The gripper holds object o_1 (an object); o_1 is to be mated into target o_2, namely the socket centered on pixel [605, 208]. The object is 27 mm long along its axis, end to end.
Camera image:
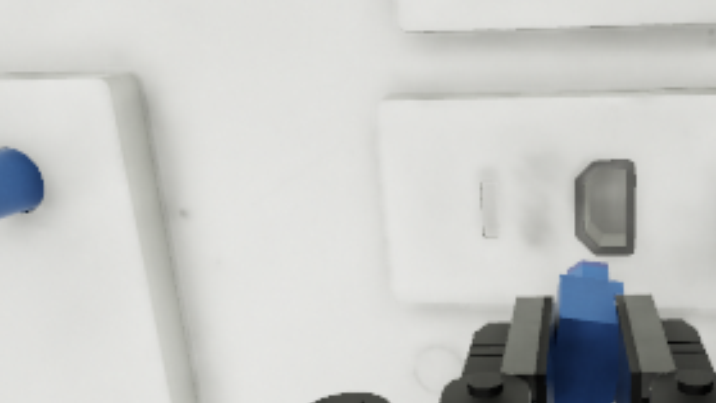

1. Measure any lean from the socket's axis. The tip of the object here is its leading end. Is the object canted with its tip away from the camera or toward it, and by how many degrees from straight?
Tip toward the camera, 6°
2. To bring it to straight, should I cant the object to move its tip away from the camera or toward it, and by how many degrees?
Tip away from the camera, 6°
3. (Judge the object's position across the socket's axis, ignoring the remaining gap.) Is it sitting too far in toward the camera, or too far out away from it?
Too far out away from it
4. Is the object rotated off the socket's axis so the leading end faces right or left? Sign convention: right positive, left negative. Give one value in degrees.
-10
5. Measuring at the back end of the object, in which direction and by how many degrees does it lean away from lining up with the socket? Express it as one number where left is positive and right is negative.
-10°
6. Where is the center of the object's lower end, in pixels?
(581, 299)
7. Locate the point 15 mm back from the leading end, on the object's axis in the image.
(583, 337)
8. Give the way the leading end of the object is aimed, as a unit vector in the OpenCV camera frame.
[0.03, -0.49, 0.87]
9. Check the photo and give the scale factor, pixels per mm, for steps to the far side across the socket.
4.2
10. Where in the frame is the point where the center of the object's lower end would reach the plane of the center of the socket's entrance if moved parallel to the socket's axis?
(597, 251)
